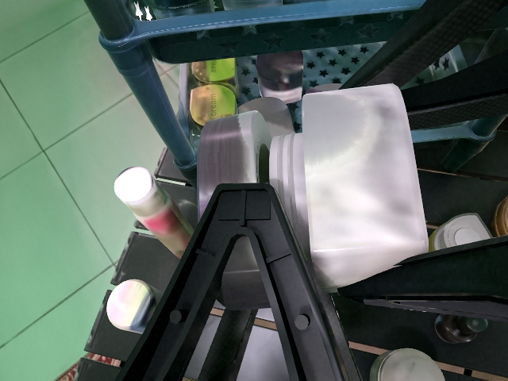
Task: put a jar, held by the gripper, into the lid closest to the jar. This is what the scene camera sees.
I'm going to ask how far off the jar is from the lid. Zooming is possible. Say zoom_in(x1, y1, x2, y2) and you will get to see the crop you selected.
zoom_in(200, 90, 470, 360)
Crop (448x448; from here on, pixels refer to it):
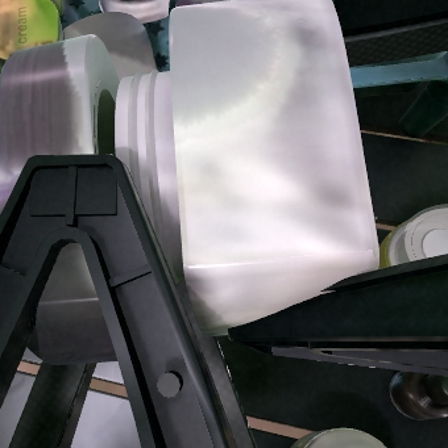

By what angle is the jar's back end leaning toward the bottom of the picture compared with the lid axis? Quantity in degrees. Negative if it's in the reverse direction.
+3

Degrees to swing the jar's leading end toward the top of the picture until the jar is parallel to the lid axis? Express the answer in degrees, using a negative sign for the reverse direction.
-3

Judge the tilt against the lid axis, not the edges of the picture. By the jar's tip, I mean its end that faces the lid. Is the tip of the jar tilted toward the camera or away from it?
away

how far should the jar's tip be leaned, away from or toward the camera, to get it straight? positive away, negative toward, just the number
-2°
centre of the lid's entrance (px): (123, 196)
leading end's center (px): (136, 178)
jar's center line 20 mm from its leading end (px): (254, 167)
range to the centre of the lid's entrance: 11.0 cm
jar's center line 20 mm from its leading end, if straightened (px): (253, 162)
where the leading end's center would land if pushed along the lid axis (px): (122, 180)
